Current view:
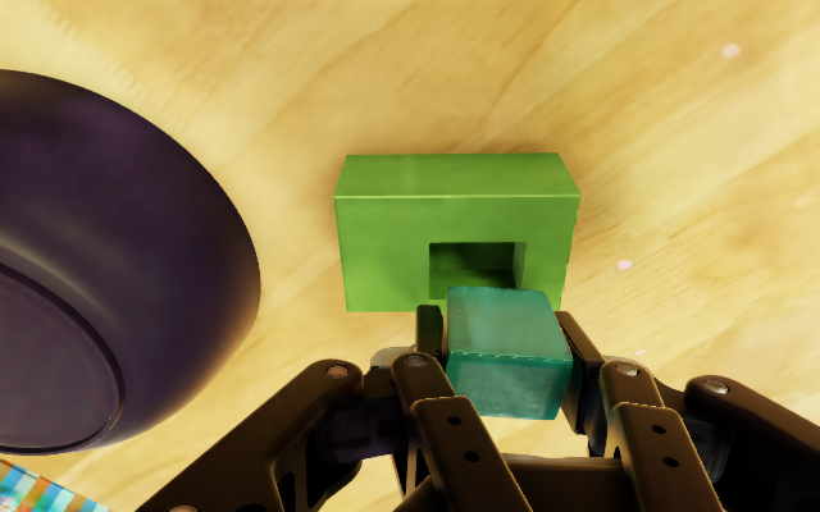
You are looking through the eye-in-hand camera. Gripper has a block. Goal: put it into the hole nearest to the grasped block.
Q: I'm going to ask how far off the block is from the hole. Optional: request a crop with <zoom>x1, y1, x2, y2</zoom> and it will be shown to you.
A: <zoom>370, 240, 630, 500</zoom>
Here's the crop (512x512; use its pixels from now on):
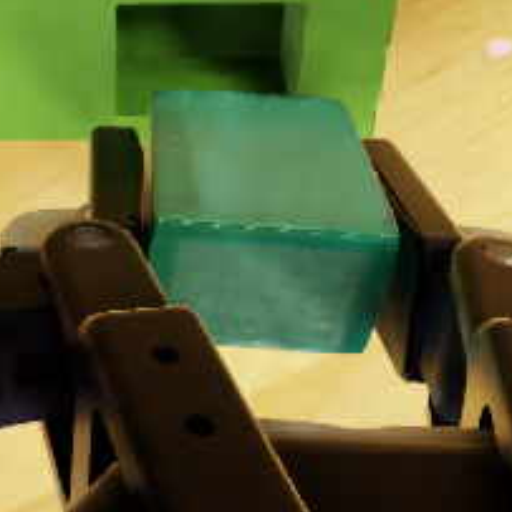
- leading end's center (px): (238, 151)
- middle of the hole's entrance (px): (208, 62)
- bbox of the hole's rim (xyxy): [115, 2, 309, 117]
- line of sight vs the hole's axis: 36 degrees
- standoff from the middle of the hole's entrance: 23.6 mm
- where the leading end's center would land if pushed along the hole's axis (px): (224, 69)
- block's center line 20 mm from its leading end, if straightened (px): (252, 237)
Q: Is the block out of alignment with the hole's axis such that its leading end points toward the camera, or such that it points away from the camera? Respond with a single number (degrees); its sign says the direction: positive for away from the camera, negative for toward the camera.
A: 4
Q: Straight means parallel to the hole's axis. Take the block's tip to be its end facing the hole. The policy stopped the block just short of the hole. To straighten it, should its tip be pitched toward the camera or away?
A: Its tip should be pitched toward the camera.
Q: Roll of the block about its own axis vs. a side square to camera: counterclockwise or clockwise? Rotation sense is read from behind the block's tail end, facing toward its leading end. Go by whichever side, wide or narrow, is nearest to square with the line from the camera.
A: clockwise
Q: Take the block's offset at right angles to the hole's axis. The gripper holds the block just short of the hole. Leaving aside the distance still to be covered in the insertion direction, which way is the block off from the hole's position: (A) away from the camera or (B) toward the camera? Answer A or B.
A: A
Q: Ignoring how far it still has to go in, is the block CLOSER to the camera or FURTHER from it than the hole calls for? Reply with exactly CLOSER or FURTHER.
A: FURTHER
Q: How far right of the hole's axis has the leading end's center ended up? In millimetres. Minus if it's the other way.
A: 2.8
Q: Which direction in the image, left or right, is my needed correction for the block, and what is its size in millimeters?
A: Left, 2.8 mm
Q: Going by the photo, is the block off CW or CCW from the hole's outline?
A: It's off 5° CW.
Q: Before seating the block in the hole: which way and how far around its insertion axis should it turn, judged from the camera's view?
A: counterclockwise 5°
